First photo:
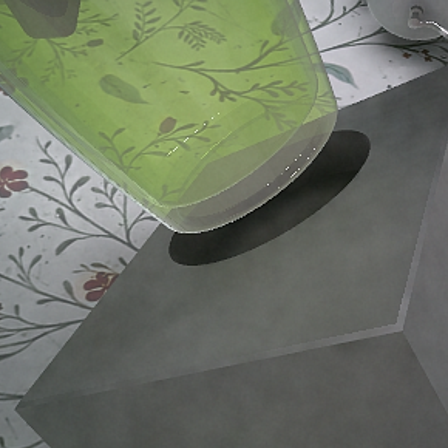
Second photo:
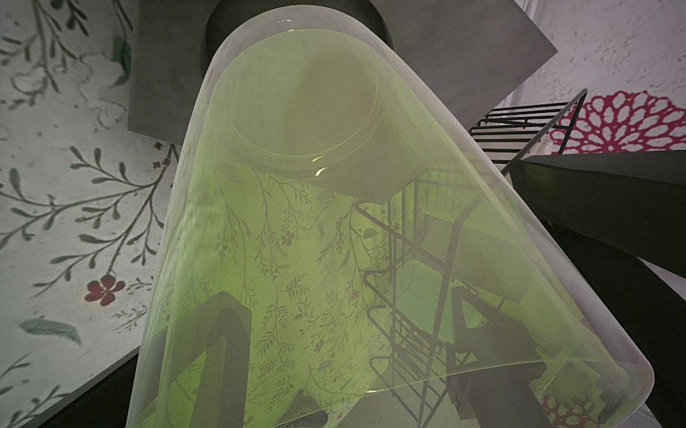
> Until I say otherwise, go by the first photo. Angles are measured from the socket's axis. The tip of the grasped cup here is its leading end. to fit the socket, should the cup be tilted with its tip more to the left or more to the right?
left

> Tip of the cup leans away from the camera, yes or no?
Yes
